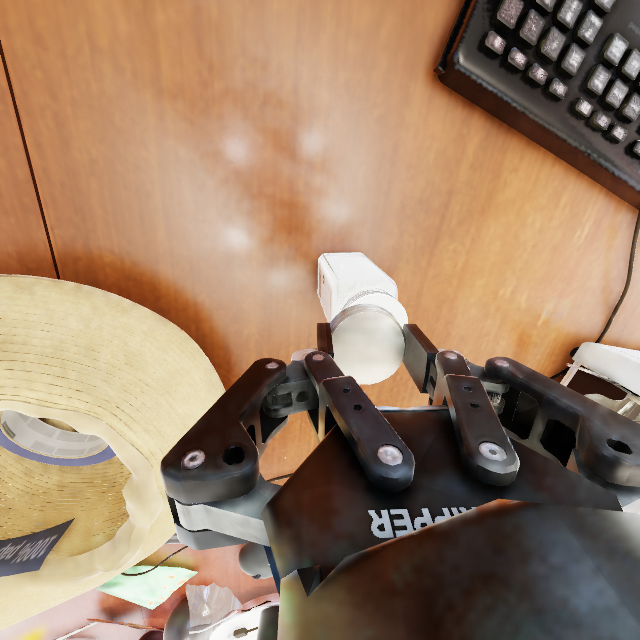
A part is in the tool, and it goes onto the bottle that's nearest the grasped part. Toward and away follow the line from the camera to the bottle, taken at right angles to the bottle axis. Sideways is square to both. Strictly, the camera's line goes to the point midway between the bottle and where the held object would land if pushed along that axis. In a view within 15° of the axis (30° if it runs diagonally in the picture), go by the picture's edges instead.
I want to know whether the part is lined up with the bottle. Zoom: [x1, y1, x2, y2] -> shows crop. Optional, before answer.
[270, 250, 460, 440]
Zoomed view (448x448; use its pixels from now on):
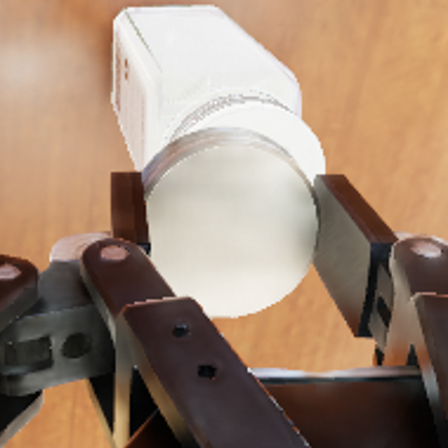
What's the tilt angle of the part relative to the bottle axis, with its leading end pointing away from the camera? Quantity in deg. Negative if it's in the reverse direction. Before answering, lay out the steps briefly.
Leading end at x=219, y=215
10 mm back along its center line: x=227, y=229
If it were straight, that would be at x=231, y=237
The difference has a component of 7.5 px closer to the camera
At about 3.63 px/mm, that's 7.5 / 3.63 = 2.1 mm
Its back end leans asin(2.1 / 10) = 12° that way, so its leading end points farther from the camera
Answer: 12
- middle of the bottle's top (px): x=249, y=183
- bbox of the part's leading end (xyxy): [128, 125, 311, 300]
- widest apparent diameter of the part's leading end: 186 px
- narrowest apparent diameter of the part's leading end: 172 px
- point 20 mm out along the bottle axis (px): x=275, y=223
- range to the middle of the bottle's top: 18.1 cm
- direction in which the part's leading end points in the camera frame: [-0.04, -0.25, 0.97]
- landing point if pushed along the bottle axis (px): x=214, y=205
